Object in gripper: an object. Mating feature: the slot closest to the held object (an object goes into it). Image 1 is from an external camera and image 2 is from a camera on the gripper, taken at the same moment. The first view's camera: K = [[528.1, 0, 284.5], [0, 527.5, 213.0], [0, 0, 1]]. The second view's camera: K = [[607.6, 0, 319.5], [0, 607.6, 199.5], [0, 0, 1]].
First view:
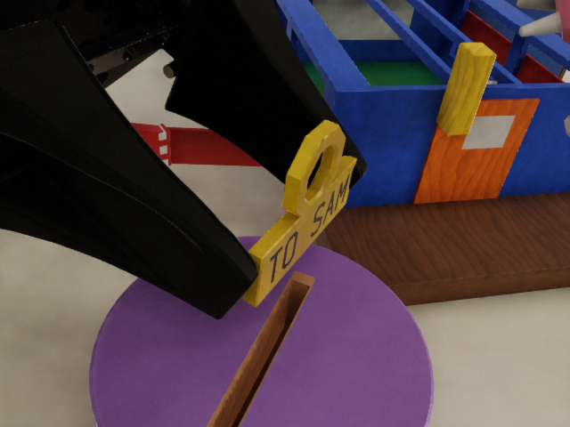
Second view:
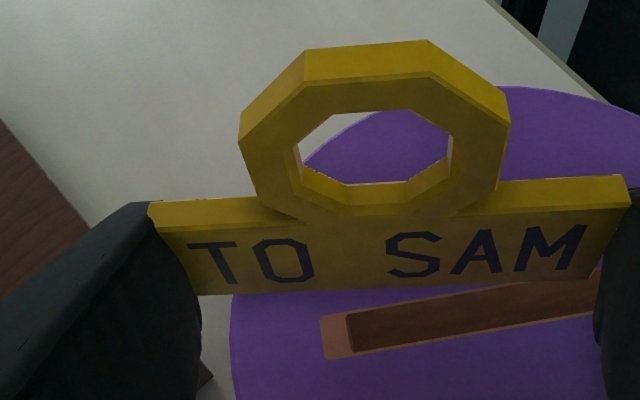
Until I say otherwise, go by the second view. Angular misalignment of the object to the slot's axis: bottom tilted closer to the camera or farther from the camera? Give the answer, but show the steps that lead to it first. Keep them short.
If it were straight, the object would be seen about 24° from end-on
It's seen about 26° from end-on
Its rear end leans 26 - 24 = 2° farther from the camera, so its bottom points closer to the camera
=> Closer

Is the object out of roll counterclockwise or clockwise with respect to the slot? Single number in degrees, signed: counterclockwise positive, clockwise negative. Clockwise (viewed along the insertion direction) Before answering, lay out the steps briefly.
Across its bottom, its midline runs from [191, 283] to [586, 266]
Matched to the slot, that would run from [189, 309] to [577, 240]
So it's rolled about 8° clockwise
=> -8

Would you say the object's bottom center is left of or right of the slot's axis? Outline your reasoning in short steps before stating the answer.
Bottom at [382, 275], slot at [514, 304]
Gap along the axis ≈ 19.9 mm
Pushed straight in, it lands at [385, 328]
Its miss has a component of 122.0 px left
Scale that way ≈ 6.67 px/mm
Offset = 122.0 / 6.67 = 18.3 mm
=> Left

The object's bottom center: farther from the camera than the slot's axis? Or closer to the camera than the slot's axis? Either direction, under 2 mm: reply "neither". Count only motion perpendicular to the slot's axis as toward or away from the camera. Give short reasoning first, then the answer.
The second view: bottom at [382, 275], slot at [514, 304]
The first view: bottom at [300, 246], slot at [266, 347]
Let g be the gap along the axis, d the offset away from the second view's camera, and s the offset to the right in the second view
s ≈ -18.3 mm
In the second view it looks -3.3 mm out along the axis: 0.4 g + 0.89 d + 0.21 s = -3.3
In the first view it looks 27.2 mm out along the axis: 0.59 g - 0.55 d - 0.59 s = 27.2
Solving: g = 20.0 mm, d = -8.4 mm
=> Closer

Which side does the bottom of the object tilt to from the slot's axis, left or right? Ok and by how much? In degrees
Right, 1 degree

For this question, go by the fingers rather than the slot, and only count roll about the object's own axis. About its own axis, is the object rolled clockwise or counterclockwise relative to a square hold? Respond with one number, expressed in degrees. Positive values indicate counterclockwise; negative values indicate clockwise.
0
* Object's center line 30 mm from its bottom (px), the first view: [317, 155]
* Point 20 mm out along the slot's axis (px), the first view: [271, 297]
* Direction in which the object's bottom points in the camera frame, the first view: [-0.12, 0.76, 0.64]
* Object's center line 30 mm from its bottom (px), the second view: [370, 120]
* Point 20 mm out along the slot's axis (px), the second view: [539, 245]
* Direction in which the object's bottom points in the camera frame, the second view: [0.12, 0.55, 0.83]
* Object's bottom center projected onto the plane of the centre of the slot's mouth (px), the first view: [293, 295]
